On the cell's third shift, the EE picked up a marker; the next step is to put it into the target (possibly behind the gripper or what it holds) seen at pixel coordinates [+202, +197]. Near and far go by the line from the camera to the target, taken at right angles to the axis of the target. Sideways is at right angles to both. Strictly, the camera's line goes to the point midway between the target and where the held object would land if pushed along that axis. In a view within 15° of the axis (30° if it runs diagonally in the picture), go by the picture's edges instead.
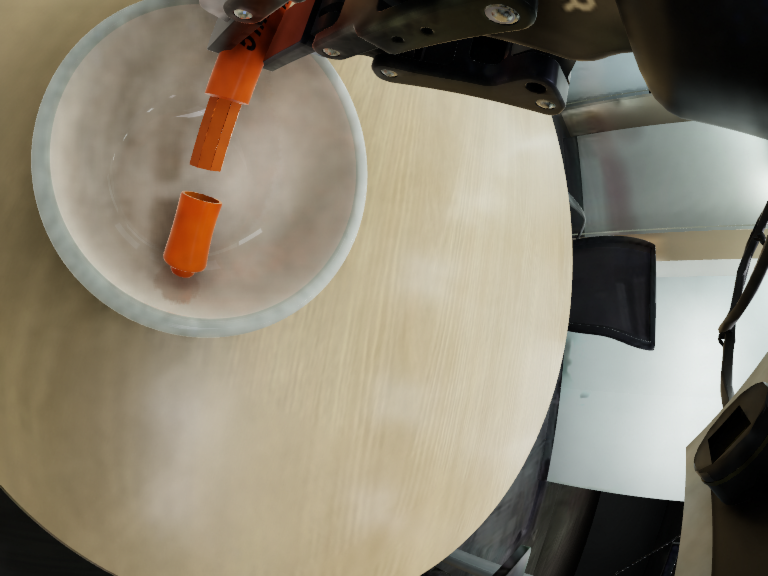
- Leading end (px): [205, 167]
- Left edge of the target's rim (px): [184, 192]
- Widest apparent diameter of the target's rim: 36 px
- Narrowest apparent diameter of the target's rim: 6 px
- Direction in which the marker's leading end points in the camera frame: [-0.35, 0.88, 0.30]
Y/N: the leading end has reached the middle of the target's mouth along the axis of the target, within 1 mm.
No
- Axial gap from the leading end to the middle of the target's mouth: 11.7 mm
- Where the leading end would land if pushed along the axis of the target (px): [196, 196]
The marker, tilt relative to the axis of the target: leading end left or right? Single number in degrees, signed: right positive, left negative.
4
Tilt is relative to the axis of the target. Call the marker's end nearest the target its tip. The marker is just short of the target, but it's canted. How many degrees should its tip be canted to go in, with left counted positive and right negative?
+4°
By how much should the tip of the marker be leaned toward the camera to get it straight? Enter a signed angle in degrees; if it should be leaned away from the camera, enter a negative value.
3°
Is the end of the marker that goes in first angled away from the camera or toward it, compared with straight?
away
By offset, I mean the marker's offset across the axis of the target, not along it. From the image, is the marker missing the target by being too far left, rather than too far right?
Yes
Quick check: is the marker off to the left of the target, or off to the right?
It's off to the left.
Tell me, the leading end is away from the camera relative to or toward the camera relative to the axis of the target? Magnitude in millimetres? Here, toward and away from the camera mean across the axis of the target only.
Hard to tell from this view: somewhere between 6.0 mm toward and 5.0 mm away. A closer look or another angle would help.
